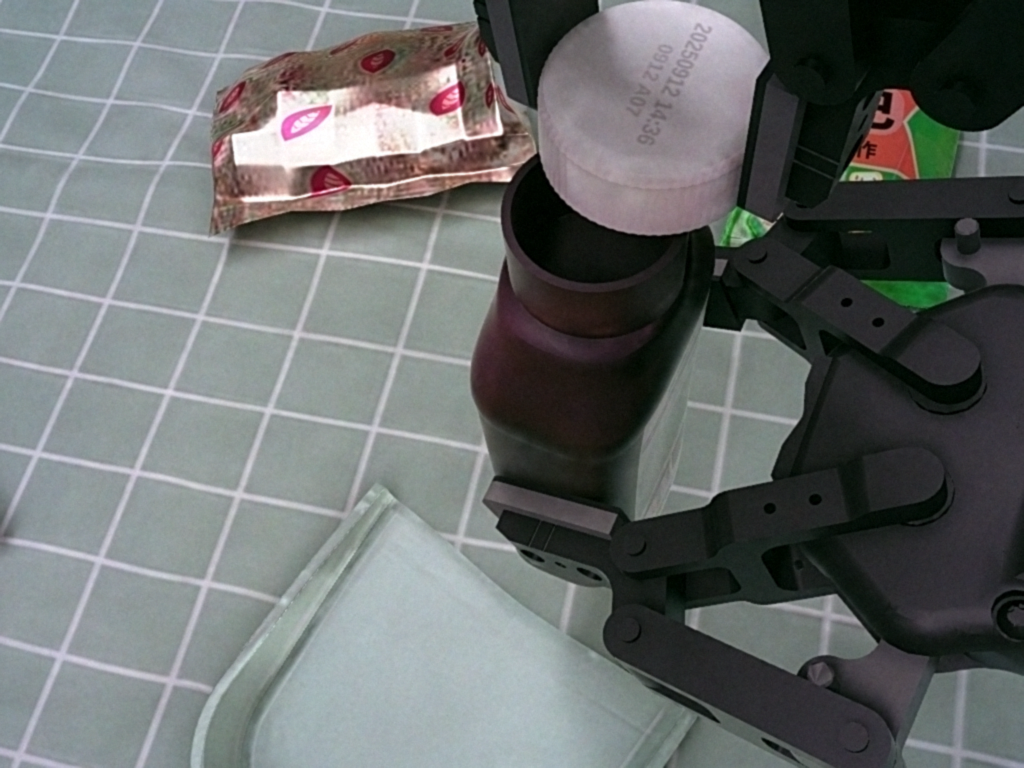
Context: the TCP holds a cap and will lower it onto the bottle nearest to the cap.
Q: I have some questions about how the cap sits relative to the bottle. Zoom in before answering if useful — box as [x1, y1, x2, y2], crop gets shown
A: [370, 0, 900, 530]
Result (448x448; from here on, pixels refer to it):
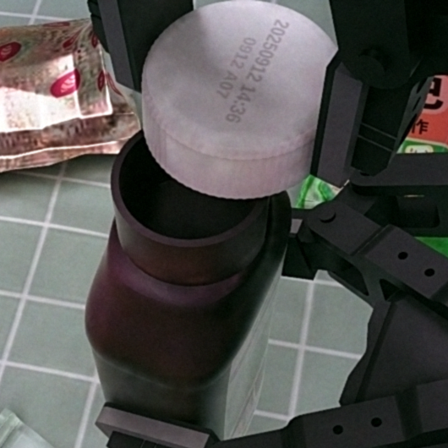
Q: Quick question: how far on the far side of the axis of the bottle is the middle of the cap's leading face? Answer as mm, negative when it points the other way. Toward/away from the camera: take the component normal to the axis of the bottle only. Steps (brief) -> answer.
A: Leading end at (238, 121), bottle at (190, 177)
Gap along the axis ≈ 3.4 mm
Pushed straight on, it lands at (237, 131)
Its miss has a component of 46.5 px farther from the camera
Scale that way ≈ 3.73 px/mm
Offset = 46.5 / 3.73 = 12.5 mm
Answer: 12.5
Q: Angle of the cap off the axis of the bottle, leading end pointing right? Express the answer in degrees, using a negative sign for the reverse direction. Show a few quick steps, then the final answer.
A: Leading end at (238, 121)
10 mm back along its center line: (241, 89)
If it were straight, that would be at (240, 90)
The difference has a component of 1.3 px right
At about 4.87 px/mm, that's 1.3 / 4.87 = 0.3 mm
Its rear end leans asin(0.3 / 10) = 2° that way, so its leading end points left
Answer: -2
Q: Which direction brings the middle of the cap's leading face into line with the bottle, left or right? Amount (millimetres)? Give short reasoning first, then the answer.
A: Leading end at (238, 121), bottle at (190, 177)
Gap along the axis ≈ 3.4 mm
Pushed straight on, it lands at (237, 131)
Its miss has a component of 46.6 px right
Scale that way ≈ 4.59 px/mm
Offset = 46.6 / 4.59 = 10.2 mm
Answer: Left, 10.2 mm
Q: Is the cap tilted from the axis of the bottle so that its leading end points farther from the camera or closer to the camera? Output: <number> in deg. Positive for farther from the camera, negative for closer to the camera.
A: -1
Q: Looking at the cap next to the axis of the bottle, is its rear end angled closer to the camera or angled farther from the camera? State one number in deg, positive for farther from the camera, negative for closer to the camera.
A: 1
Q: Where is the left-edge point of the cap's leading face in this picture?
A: (142, 120)
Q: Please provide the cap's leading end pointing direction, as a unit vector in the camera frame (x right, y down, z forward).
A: [0.06, 0.44, 0.89]
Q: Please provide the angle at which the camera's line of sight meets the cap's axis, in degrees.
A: 40 degrees
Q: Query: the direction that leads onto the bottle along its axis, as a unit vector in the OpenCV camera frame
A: [0.09, 0.43, 0.90]
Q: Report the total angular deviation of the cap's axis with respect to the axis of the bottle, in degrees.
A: 2 degrees
